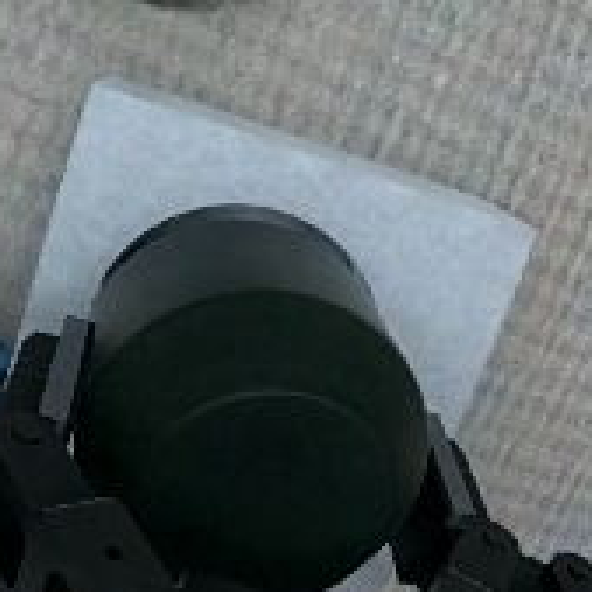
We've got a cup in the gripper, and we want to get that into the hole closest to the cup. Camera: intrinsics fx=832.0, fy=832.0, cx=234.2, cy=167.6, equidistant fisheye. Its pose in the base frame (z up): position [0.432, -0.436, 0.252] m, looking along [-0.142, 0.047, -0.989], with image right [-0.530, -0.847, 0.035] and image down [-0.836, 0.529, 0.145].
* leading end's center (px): (232, 367)
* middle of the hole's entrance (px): (233, 351)
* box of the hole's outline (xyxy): [84, 203, 381, 480]
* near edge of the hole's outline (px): (220, 204)
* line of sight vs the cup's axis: 23 degrees
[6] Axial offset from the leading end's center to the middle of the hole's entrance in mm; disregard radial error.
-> Can't tell exactly from this far: roughly 0 to 18 mm. A closer look would help.
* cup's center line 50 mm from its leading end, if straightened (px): (240, 463)
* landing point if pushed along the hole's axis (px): (231, 356)
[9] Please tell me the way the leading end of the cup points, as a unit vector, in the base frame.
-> [0.03, 0.05, -1.00]
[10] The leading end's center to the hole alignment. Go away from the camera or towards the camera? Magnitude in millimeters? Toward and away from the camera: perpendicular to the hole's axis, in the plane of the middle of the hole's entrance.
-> towards, 1.3 mm
